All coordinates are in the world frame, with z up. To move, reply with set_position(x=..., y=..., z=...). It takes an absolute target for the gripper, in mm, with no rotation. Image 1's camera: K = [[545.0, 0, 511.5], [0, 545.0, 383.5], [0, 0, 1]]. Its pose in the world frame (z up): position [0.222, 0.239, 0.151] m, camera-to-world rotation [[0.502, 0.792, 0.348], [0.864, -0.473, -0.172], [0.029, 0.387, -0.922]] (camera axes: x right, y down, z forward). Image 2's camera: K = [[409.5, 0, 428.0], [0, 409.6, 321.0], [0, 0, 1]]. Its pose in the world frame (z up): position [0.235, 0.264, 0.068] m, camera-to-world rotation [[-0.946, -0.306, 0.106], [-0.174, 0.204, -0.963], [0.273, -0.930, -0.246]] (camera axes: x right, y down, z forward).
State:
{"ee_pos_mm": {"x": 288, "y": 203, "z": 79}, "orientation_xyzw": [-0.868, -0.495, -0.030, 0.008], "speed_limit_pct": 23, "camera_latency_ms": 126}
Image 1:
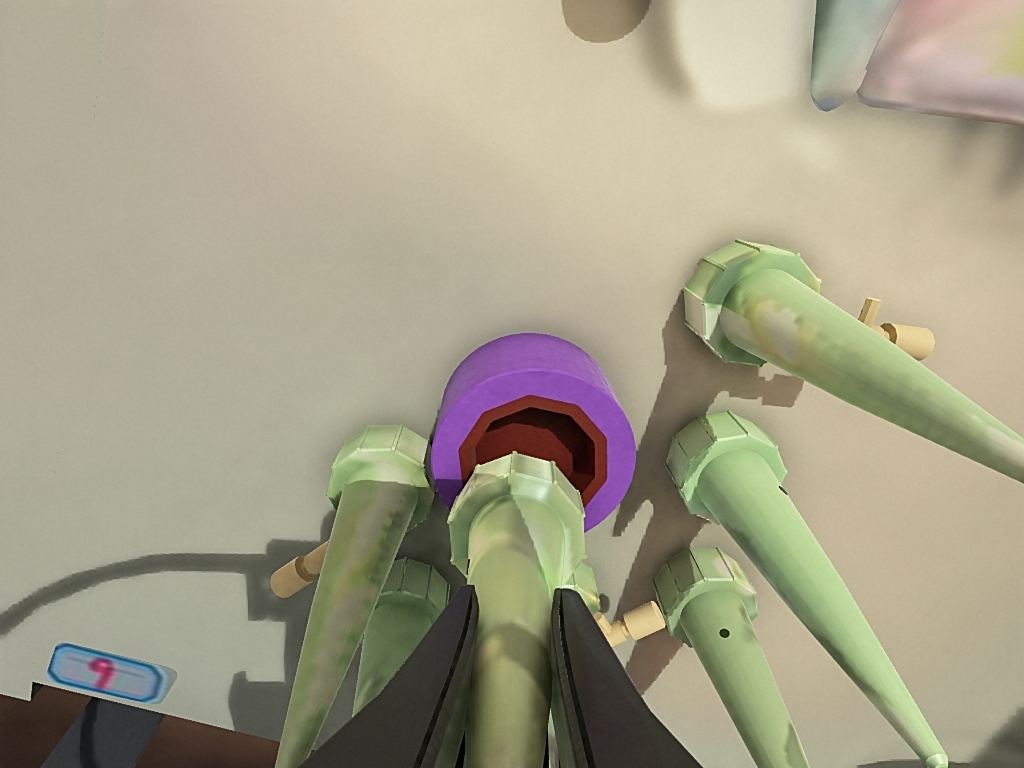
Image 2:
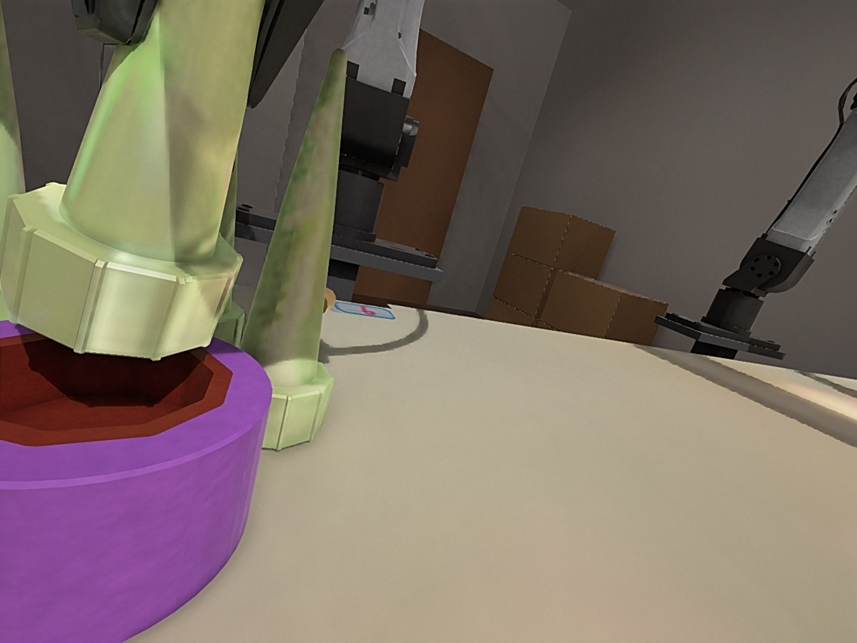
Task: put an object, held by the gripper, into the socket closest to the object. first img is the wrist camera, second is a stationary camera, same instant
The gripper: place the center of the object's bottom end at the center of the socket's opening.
set_position(x=283, y=211, z=70)
